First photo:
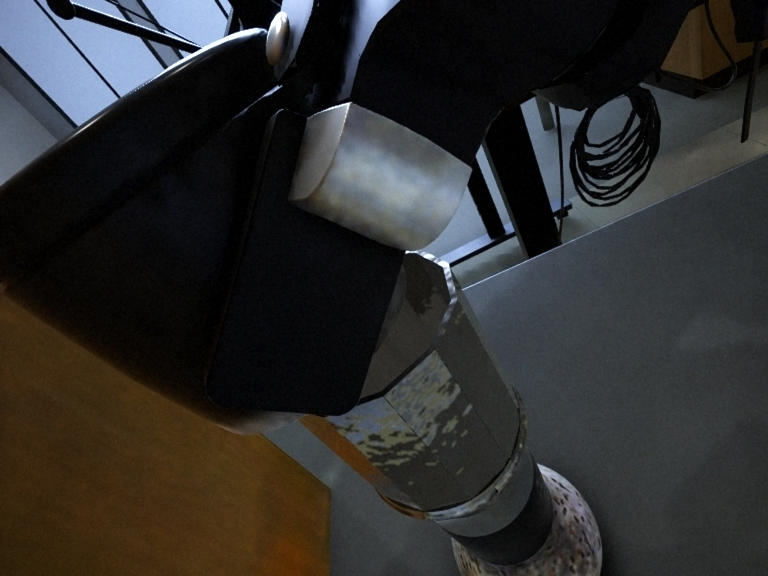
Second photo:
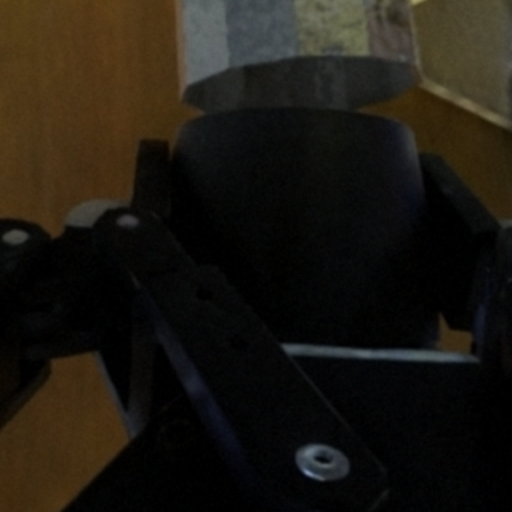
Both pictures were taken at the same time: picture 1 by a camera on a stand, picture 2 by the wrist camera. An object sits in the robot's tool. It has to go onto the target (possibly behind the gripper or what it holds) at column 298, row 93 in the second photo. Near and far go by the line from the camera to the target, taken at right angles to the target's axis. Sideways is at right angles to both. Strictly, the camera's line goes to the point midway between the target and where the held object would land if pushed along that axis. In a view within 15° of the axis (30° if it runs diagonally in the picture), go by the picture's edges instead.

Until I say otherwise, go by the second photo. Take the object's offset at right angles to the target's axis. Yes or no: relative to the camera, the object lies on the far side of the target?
Yes
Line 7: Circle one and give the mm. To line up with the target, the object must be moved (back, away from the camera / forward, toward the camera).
Forward, toward the camera, 10 mm
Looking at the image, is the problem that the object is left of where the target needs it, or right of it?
It's left of it.
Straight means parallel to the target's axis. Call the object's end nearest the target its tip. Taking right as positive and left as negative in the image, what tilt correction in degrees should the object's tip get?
-5°
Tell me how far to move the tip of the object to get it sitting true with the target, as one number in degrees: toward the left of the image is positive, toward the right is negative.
5°
